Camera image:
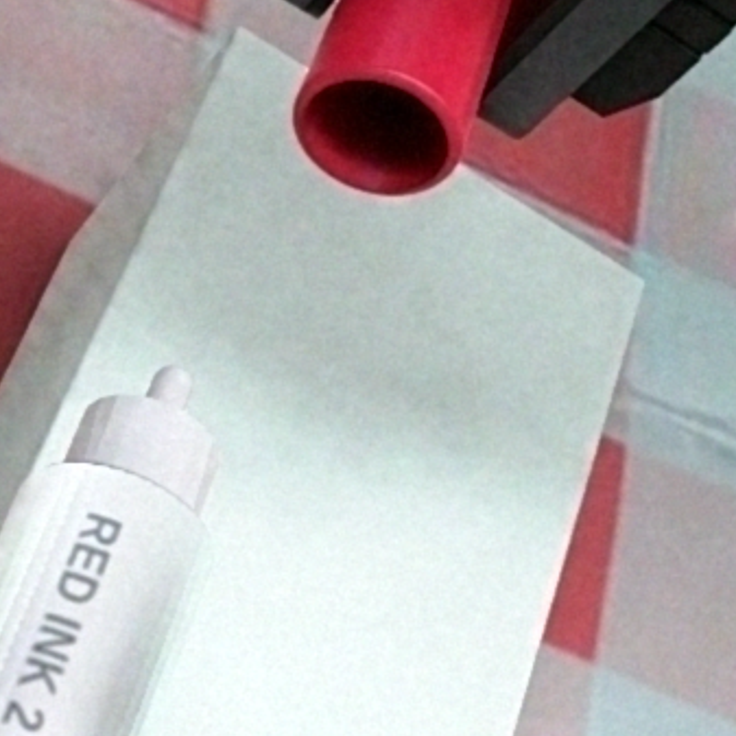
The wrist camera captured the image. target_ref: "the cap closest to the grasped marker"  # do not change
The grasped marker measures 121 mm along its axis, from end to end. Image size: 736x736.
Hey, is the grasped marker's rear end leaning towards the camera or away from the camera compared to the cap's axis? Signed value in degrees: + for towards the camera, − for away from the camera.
-1
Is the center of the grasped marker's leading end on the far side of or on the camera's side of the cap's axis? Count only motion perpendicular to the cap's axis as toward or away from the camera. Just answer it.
Far side
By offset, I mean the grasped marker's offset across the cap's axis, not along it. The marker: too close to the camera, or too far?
Too far
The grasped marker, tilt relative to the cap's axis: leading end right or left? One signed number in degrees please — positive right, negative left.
0
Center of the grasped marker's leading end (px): (178, 369)
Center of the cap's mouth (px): (374, 137)
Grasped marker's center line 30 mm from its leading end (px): (43, 706)
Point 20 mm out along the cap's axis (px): (304, 322)
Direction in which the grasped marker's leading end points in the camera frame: [0.33, -0.79, 0.51]
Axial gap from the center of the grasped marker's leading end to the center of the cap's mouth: 27 mm
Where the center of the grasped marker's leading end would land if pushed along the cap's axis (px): (283, 117)
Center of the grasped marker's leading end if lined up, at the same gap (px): (277, 394)
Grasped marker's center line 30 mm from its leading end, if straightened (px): (41, 703)
